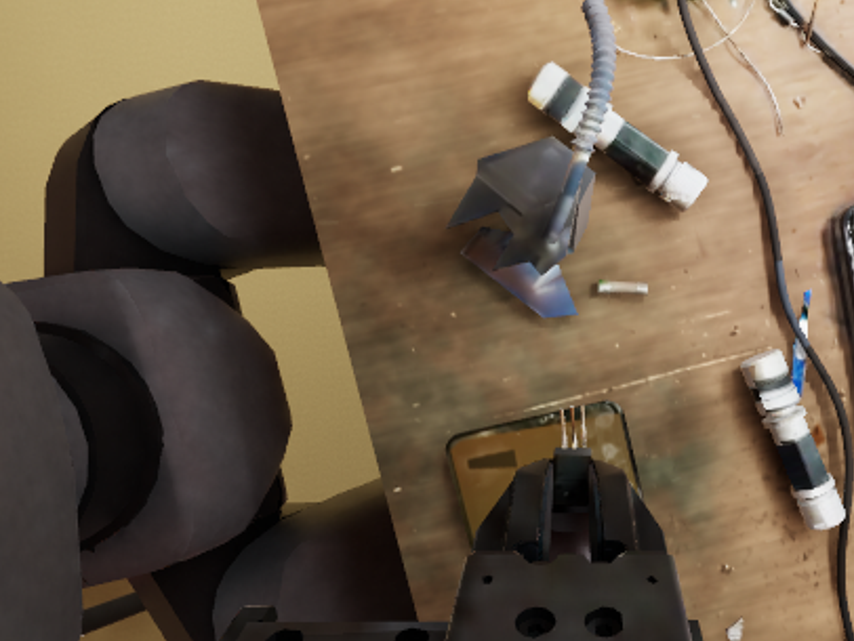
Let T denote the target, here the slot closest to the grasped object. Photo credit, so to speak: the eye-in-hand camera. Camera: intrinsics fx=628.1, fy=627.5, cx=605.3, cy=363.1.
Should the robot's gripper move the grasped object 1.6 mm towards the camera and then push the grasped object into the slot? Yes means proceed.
No. Swing the grasped object's tail end 3° towards the camera, pivoting on its leading end. Then make that move, and slide it straight in.
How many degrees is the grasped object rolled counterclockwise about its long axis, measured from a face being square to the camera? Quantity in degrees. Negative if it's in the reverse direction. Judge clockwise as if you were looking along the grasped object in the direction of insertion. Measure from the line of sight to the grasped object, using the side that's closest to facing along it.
1
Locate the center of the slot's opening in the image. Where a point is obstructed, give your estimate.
(568, 507)
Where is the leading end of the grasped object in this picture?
(568, 501)
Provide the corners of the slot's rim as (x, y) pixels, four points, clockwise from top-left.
(548, 502), (589, 502), (590, 513), (547, 513)
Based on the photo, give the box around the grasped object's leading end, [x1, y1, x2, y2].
[548, 497, 588, 505]
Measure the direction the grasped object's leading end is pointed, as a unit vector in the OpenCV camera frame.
[-0.05, 0.93, 0.35]
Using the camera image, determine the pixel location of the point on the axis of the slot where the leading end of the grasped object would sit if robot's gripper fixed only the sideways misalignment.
(569, 504)
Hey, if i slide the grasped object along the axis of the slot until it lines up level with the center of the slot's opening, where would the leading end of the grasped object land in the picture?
(568, 504)
